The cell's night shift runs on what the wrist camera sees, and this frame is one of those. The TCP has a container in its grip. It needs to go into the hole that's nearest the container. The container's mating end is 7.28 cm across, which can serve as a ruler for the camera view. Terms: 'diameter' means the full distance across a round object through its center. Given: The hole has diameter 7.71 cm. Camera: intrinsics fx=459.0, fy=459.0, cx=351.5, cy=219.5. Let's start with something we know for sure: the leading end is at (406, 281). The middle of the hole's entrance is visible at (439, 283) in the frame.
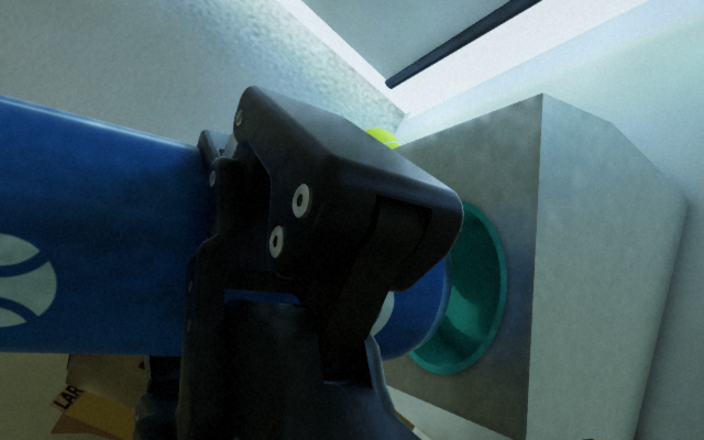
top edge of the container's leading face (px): (413, 215)
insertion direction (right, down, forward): [0.87, 0.16, 0.47]
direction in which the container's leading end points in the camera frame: [0.84, 0.18, 0.52]
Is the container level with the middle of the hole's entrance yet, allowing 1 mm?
no
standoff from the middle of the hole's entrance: 2.09 cm
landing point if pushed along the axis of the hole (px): (440, 285)
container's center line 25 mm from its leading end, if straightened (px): (359, 275)
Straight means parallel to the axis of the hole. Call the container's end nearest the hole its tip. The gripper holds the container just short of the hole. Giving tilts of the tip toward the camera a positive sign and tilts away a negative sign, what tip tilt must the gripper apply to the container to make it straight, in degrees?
+3°
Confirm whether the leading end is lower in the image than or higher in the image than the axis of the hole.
lower
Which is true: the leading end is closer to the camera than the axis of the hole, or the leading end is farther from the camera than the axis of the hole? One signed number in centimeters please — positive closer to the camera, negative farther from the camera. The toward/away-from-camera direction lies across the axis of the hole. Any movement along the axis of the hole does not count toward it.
0.09
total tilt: 3°
